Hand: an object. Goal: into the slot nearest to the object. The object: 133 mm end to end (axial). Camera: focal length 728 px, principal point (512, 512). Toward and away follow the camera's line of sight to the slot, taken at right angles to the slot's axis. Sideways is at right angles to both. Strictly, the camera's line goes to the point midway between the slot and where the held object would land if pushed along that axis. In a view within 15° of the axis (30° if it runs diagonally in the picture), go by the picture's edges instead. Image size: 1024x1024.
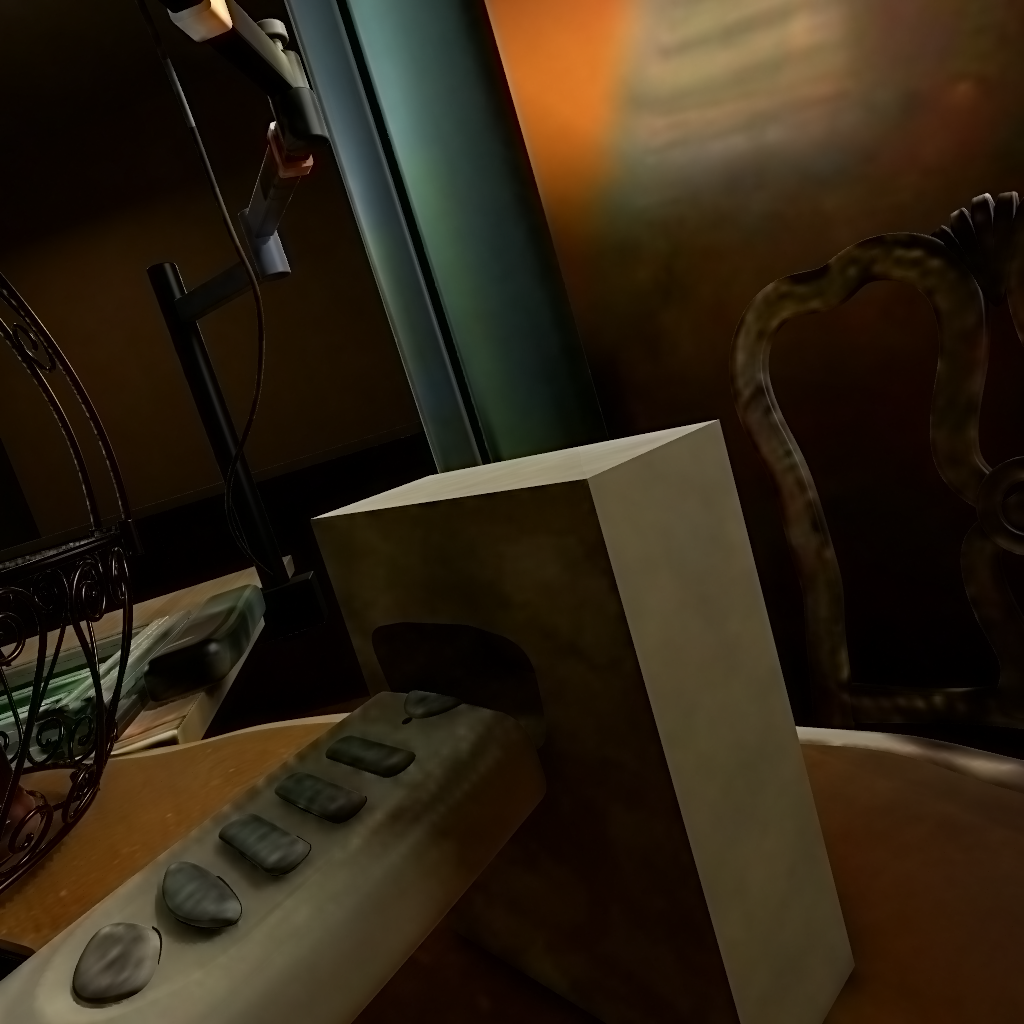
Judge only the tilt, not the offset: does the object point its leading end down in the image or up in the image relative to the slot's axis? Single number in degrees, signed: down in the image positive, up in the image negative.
-8
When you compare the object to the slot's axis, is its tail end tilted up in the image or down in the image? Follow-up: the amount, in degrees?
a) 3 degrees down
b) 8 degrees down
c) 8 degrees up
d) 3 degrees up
b
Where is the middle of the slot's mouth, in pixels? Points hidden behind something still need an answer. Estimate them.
(451, 683)
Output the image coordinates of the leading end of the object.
(460, 736)
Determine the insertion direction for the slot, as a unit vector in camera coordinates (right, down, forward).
[0.70, -0.32, 0.64]
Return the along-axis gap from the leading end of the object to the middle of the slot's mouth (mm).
2 mm
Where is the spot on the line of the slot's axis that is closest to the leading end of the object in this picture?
(443, 688)
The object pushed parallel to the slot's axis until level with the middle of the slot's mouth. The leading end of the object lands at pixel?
(467, 731)
